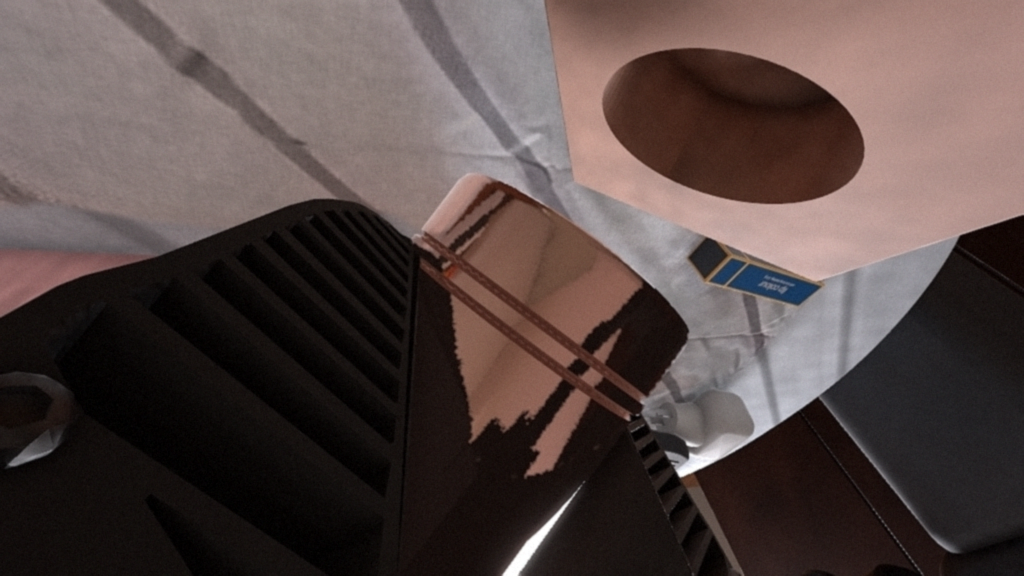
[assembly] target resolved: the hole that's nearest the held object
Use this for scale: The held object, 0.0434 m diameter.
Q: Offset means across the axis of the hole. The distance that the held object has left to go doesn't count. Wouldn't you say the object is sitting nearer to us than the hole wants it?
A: Yes
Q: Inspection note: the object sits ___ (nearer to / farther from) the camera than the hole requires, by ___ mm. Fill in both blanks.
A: Nearer to, 11 mm
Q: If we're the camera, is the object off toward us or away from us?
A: toward us
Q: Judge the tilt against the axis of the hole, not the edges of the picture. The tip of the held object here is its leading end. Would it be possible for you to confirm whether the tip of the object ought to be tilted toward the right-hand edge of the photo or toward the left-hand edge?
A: It ought to be tilted toward the left-hand edge.
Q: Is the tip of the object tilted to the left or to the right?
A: The tip is tilted to the right.
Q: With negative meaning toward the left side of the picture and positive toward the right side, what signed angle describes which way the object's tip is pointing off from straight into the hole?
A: +9°
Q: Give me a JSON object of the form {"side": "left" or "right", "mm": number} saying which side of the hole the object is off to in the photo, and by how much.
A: {"side": "left", "mm": 12}
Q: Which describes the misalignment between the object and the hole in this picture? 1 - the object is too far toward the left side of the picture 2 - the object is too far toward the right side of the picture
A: 1
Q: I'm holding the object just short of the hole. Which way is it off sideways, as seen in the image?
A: Left.
